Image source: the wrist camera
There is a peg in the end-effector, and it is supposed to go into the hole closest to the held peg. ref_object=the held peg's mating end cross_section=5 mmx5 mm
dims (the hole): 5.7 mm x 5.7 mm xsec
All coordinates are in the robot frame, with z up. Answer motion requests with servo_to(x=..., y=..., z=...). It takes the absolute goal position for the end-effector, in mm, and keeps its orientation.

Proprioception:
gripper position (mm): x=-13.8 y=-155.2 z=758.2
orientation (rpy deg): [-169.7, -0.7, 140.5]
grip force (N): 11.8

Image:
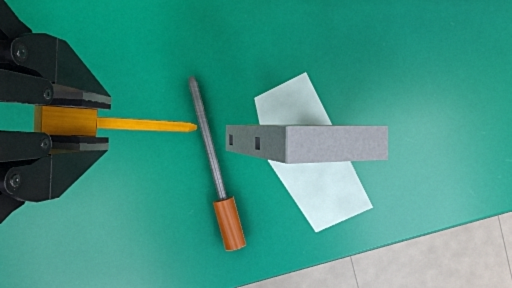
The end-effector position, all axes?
x=-13.8 y=-155.2 z=758.2
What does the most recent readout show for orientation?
[-169.7, -0.7, 140.5]
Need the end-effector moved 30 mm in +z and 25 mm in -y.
servo_to(x=-13.8, y=-180.2, z=788.2)
